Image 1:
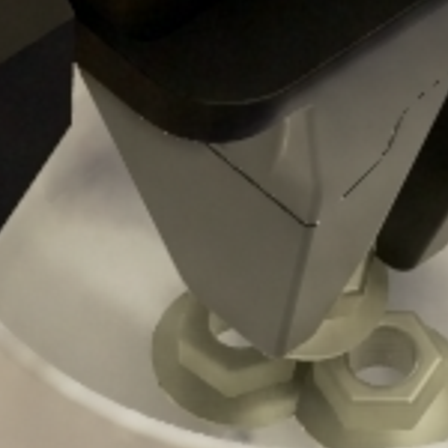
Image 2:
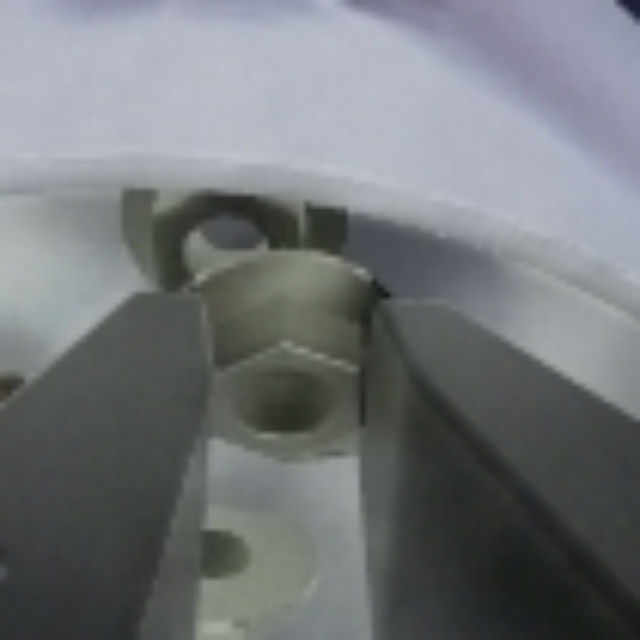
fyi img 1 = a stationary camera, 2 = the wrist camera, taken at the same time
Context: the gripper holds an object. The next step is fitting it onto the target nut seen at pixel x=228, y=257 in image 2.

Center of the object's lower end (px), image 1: (298, 280)
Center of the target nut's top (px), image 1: (241, 317)
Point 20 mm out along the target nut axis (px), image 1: (245, 171)
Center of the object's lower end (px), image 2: (280, 337)
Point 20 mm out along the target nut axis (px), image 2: (195, 449)
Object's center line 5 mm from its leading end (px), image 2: (284, 399)
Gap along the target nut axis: 4.3 mm
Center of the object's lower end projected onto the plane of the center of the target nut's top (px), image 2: (284, 300)
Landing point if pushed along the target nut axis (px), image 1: (298, 311)
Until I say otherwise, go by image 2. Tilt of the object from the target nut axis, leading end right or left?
Left
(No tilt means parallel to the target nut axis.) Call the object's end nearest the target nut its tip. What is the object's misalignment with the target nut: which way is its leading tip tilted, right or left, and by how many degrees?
Left, 7 degrees
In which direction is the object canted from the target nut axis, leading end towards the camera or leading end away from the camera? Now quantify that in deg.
12° towards
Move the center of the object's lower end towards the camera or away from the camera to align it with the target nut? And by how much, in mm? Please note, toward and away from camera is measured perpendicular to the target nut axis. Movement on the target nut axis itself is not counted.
2.3 mm towards
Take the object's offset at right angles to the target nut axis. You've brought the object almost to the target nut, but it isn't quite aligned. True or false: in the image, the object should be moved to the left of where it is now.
True
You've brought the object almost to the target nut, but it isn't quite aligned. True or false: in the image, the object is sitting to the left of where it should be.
False
